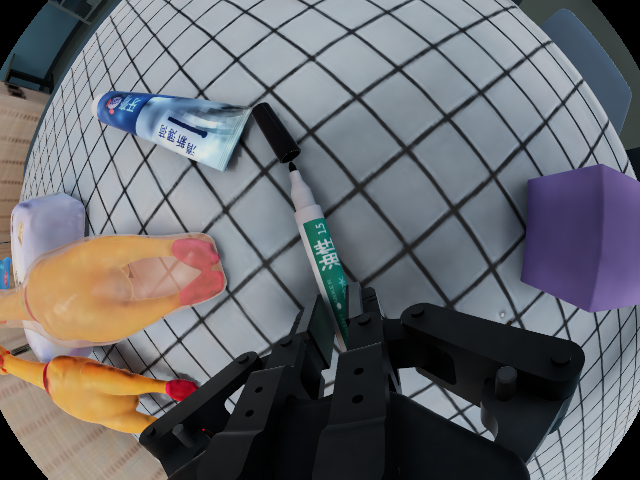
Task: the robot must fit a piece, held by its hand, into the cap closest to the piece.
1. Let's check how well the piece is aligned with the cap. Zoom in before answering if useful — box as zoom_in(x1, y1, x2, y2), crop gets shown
zoom_in(250, 130, 350, 230)
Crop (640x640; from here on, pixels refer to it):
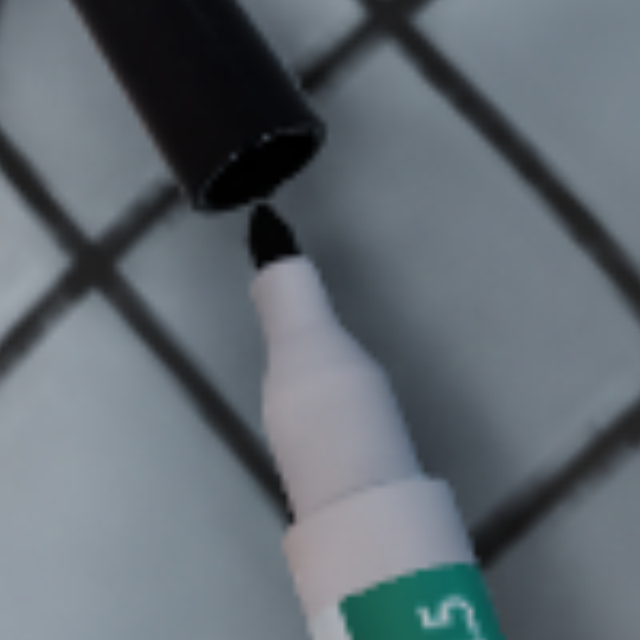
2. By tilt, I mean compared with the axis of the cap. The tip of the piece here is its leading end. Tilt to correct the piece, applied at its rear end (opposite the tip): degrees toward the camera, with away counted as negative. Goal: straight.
-9.4°
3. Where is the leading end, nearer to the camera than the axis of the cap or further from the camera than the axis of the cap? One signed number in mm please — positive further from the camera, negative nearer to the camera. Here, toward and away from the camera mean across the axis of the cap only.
-2
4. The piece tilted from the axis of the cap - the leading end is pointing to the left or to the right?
Right
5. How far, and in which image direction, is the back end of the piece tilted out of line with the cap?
11.3° to the left
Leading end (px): (259, 208)
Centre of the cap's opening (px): (261, 170)
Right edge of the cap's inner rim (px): (315, 136)
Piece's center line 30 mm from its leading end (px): (360, 499)
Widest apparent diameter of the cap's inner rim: 126 px
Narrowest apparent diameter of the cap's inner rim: 43 px
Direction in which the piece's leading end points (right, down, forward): [-0.33, -0.93, 0.16]
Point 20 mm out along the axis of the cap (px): (370, 342)
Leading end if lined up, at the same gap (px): (282, 203)
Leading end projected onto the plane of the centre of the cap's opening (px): (238, 174)
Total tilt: 14.7°
